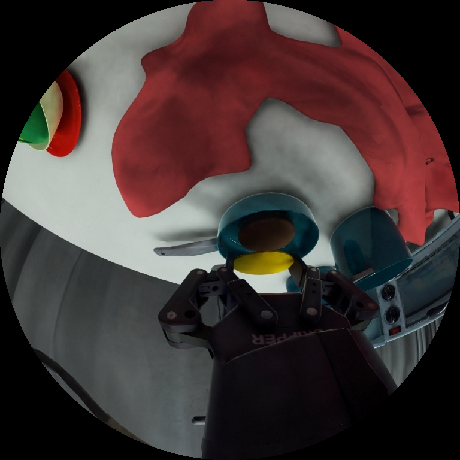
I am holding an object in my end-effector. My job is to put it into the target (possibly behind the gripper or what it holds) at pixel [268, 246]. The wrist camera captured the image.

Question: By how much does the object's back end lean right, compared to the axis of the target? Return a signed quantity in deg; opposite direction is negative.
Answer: -2

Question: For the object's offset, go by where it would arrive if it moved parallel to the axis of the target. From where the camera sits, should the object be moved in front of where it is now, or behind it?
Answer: in front

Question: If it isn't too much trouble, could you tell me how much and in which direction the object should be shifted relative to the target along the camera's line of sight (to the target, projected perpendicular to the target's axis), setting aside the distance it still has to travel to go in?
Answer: 4.1 mm toward the camera

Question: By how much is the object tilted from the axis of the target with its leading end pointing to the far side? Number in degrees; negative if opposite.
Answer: -4

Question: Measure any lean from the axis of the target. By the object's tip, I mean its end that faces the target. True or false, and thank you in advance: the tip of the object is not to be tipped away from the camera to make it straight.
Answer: False

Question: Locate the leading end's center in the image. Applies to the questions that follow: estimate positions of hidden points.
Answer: (262, 263)

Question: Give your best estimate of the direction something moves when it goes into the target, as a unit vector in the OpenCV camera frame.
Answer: [0.04, -0.79, 0.62]

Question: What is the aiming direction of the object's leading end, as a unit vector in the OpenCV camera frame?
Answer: [0.04, -0.83, 0.55]

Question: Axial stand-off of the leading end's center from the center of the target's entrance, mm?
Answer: 17.2 mm

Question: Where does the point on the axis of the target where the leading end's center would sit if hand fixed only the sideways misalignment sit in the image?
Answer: (270, 260)

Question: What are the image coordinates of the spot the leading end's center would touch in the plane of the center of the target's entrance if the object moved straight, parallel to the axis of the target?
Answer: (261, 249)
